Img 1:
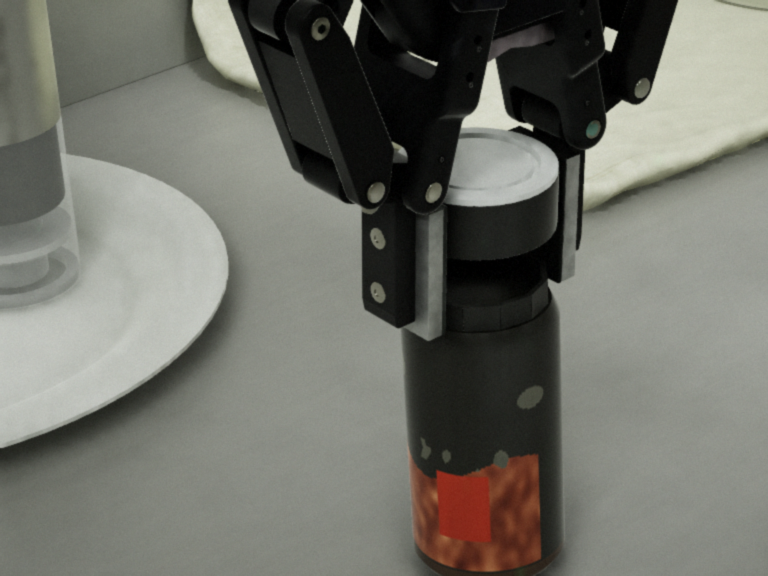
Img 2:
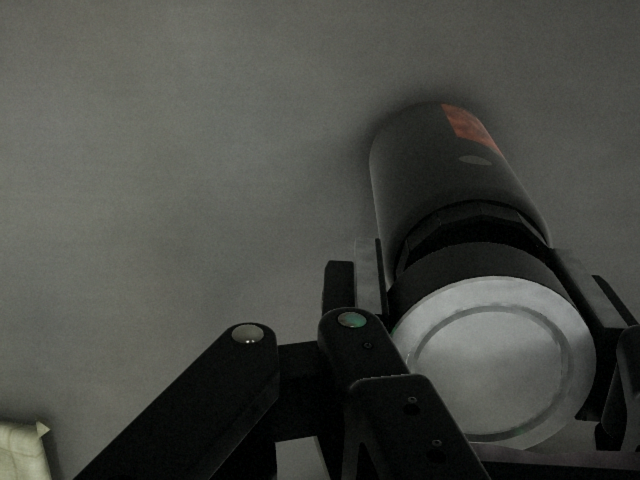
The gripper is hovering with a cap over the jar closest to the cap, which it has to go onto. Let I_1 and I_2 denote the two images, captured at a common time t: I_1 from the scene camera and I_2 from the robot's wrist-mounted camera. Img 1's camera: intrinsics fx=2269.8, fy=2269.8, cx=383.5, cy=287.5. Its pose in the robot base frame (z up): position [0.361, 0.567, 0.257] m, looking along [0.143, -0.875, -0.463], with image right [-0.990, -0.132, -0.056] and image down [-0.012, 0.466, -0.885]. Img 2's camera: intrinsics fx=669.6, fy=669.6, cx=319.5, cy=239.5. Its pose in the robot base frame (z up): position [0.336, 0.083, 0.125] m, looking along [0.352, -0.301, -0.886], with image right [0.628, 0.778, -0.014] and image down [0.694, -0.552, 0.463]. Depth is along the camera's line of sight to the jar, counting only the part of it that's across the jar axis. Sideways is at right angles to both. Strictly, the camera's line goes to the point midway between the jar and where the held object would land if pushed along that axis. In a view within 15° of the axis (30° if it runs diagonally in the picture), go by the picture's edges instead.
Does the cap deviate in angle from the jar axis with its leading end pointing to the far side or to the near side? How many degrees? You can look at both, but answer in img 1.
far side, 1.8 degrees
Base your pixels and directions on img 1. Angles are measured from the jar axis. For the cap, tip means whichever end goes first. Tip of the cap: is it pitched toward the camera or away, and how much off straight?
Away, 1.8°
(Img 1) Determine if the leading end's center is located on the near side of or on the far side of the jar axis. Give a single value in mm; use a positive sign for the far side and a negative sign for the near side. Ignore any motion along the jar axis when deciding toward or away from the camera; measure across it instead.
4.5
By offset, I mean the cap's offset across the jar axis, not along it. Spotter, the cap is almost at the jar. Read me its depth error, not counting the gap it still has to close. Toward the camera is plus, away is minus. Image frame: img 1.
-4.5 mm
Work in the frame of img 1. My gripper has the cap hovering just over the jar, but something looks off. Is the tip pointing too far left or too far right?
Too far left.
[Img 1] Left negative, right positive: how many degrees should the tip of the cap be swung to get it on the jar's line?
2.9°
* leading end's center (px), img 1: [475, 221]
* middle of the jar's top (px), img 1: [478, 274]
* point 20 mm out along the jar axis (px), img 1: [475, 203]
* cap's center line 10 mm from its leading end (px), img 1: [475, 186]
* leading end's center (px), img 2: [472, 328]
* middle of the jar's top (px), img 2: [476, 284]
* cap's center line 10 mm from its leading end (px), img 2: [481, 355]
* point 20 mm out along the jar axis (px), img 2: [495, 336]
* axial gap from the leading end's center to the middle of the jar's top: 12.8 mm
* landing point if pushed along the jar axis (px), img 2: [461, 296]
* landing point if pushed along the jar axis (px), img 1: [477, 266]
